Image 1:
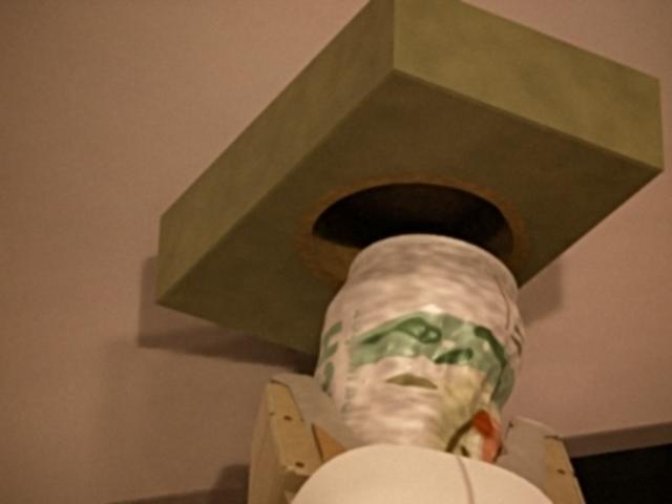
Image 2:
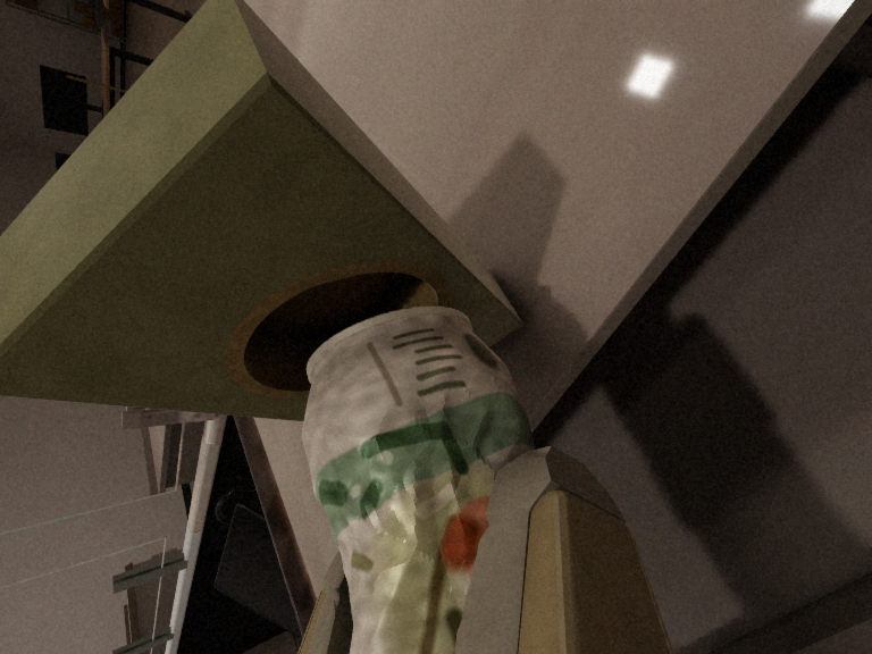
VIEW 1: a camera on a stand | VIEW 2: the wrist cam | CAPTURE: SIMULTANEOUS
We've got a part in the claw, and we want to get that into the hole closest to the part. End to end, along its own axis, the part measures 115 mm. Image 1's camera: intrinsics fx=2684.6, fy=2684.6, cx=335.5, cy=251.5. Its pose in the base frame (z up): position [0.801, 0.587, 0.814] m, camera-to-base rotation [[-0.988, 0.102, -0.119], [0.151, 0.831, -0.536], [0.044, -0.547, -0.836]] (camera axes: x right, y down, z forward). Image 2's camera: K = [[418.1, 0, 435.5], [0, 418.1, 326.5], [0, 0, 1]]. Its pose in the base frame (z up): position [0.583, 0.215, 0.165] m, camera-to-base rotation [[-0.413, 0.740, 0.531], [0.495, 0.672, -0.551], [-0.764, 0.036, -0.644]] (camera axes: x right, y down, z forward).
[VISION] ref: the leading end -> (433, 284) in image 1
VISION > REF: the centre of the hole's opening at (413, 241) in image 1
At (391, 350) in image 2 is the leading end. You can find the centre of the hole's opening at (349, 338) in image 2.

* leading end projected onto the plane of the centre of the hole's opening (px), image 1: (433, 257)

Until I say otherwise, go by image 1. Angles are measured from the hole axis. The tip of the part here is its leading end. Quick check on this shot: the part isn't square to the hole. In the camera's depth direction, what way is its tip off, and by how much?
Away from the camera, 3°

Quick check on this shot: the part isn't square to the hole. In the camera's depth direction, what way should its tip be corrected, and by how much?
Toward the camera, 3°
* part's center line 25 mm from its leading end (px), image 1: (423, 348)

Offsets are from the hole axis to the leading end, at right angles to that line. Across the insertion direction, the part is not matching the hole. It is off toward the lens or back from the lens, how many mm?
Back from the lens, 9.1 mm.

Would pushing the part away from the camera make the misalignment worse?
Yes
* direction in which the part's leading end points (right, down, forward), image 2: [-0.32, -0.86, 0.40]
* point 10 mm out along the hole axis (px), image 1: (412, 267)
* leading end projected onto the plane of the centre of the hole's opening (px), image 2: (380, 325)
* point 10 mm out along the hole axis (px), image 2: (359, 363)
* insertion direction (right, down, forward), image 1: [0.02, -0.84, 0.55]

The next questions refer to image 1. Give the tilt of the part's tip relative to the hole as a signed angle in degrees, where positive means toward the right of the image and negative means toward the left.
+7°

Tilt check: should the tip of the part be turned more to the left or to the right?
left
